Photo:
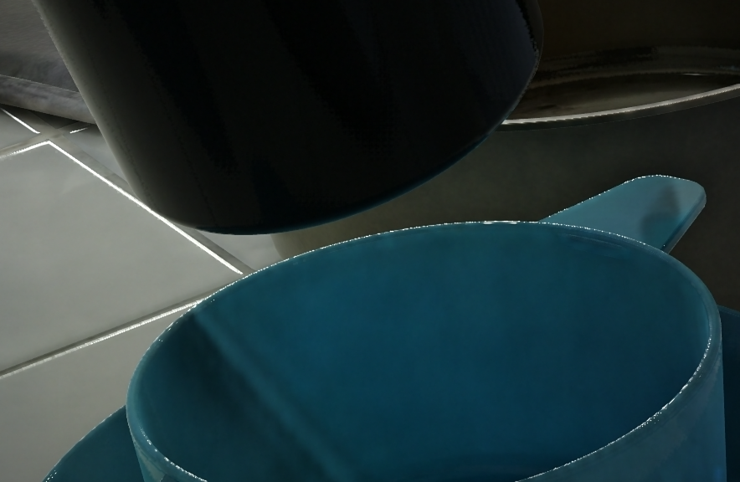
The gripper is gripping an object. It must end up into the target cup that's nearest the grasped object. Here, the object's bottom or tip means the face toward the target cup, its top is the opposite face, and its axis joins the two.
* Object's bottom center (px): (337, 106)
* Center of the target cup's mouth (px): (421, 353)
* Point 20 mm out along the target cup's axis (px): (403, 240)
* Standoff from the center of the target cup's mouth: 35.7 mm
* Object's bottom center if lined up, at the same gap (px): (389, 149)
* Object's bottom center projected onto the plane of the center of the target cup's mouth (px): (370, 303)

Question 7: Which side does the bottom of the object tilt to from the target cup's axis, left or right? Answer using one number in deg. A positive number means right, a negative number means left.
+11

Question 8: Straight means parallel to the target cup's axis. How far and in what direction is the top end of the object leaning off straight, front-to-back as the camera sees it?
8° toward the camera

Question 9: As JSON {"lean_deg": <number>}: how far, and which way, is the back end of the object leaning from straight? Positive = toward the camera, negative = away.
{"lean_deg": 8}

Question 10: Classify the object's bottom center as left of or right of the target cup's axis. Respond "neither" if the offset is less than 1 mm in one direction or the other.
Left

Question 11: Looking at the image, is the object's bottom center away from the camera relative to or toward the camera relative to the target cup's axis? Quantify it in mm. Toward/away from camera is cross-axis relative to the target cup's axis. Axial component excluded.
20.1 mm away

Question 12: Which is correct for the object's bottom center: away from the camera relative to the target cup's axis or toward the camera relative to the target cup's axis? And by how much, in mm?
20.1 mm away
